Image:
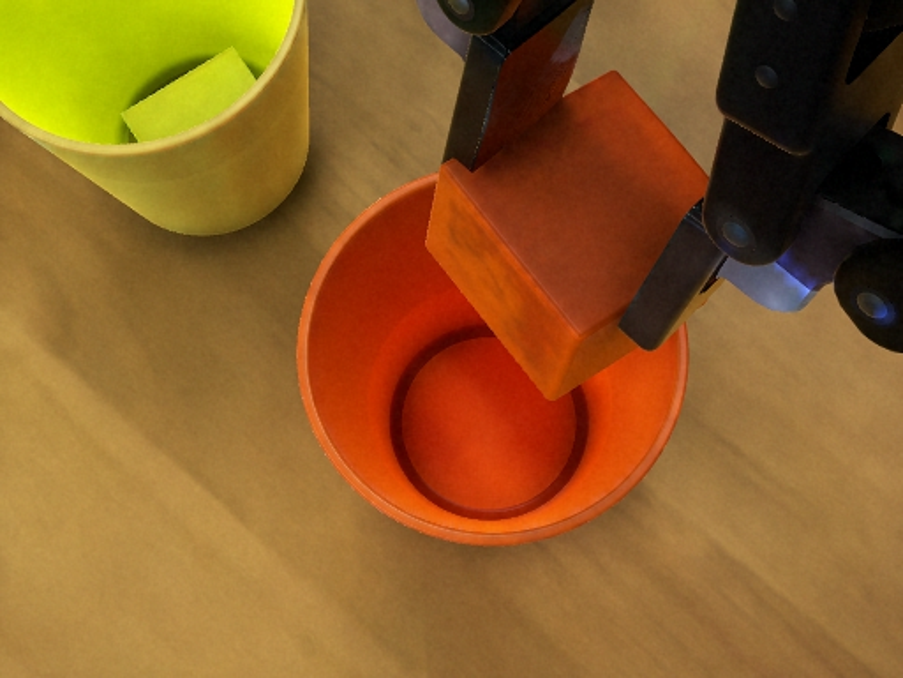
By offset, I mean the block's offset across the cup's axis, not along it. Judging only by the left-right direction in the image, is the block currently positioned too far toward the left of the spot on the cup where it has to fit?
No

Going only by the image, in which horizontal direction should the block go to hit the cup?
Leftward

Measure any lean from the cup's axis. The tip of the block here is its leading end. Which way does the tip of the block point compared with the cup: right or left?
Left

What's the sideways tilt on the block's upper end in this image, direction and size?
Right, 7°

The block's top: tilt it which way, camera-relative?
Toward the camera.

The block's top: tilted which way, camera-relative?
Away from the camera.

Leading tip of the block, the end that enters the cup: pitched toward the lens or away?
Toward the lens

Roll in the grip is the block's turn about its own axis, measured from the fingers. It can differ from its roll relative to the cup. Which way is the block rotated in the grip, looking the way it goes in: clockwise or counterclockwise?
clockwise

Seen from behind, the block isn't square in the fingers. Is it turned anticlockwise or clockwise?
clockwise

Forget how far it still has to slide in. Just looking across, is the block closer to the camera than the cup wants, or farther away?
farther away

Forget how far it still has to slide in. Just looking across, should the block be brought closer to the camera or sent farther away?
closer
